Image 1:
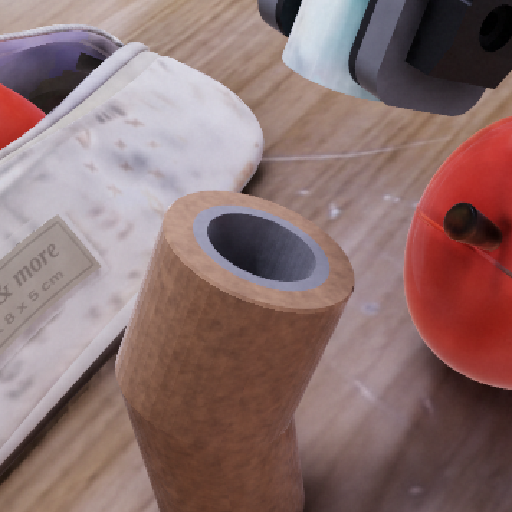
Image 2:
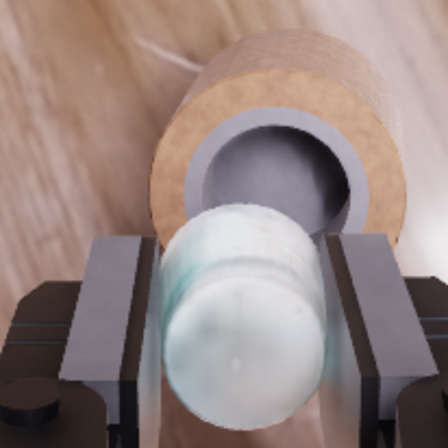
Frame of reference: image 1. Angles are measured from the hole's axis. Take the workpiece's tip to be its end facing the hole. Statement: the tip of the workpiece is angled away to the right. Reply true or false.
true
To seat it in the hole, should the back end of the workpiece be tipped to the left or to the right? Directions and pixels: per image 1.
right
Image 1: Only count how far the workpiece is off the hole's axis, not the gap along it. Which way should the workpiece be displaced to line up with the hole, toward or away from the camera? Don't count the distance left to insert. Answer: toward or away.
away
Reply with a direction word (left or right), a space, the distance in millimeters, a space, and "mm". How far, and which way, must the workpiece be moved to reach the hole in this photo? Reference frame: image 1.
left 1.2 mm
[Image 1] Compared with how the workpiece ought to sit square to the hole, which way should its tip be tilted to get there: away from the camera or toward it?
Away from the camera
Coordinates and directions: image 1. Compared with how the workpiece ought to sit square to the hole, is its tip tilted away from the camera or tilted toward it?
Toward it
